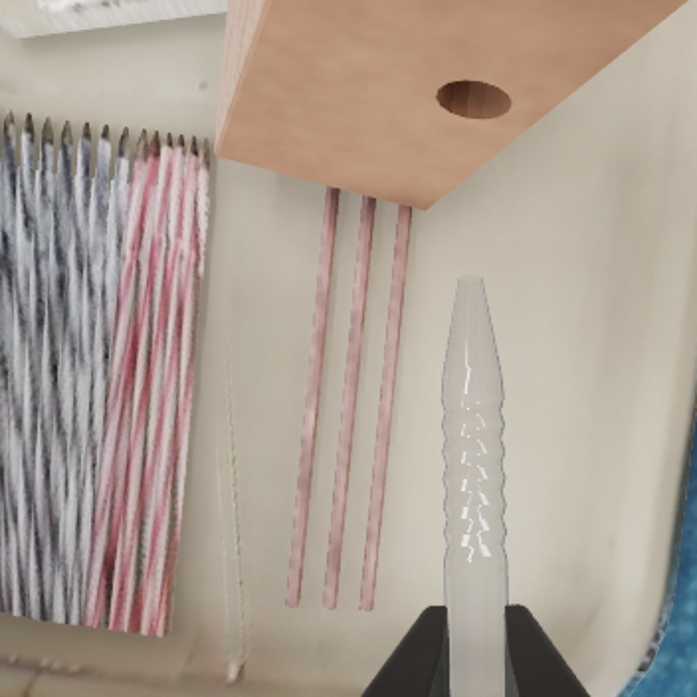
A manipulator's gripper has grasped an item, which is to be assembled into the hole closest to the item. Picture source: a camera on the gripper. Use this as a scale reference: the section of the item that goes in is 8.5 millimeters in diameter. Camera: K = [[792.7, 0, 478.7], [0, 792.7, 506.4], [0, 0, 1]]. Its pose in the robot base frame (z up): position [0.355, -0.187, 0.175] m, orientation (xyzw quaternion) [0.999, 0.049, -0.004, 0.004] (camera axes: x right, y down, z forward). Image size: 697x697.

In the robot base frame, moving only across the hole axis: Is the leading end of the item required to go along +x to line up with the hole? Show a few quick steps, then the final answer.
Move right ≈ -2.1 mm, along [1.00, 0.00, -0.06]
Move farther from the camera ≈ 4.1 mm, along [-0.06, 0.00, -1.00]
x: -2.1 × 1.0 + 4.1 × -0.06 = -2.3 mm
=> no
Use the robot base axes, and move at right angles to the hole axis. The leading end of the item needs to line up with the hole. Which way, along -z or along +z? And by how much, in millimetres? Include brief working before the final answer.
Move right ≈ -2.1 mm, along [1.00, 0.00, -0.06]
Move farther from the camera ≈ 4.1 mm, along [-0.06, 0.00, -1.00]
z: -2.1 × -0.06 + 4.1 × -1.0 = -4.0 mm
=> -z, 4.0 mm
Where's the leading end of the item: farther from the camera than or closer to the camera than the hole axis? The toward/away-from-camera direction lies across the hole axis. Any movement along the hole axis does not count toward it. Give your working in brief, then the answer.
Leading end at (470, 278), hole at (473, 100)
Gap along the axis ≈ 28.4 mm
Pushed straight in, it lands at (488, 88)
Its miss has a component of 13.6 px closer to the camera
Scale that way ≈ 3.35 px/mm
Offset = 13.6 / 3.35 = 4.1 mm
=> closer
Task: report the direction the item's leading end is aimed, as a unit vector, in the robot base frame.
[-0.12, 0.99, -0.01]
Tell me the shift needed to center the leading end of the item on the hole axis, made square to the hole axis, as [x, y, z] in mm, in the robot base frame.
[-2.3, 0.0, -4.0]
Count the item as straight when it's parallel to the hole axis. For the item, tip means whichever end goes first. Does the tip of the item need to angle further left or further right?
Further right
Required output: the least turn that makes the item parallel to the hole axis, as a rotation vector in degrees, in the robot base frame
[1, 0, -7]
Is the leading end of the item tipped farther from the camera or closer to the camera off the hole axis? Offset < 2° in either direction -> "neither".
neither
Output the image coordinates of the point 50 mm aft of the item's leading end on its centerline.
(476, 612)
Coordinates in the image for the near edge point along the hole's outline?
(475, 80)
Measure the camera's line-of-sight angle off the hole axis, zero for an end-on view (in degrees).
64°
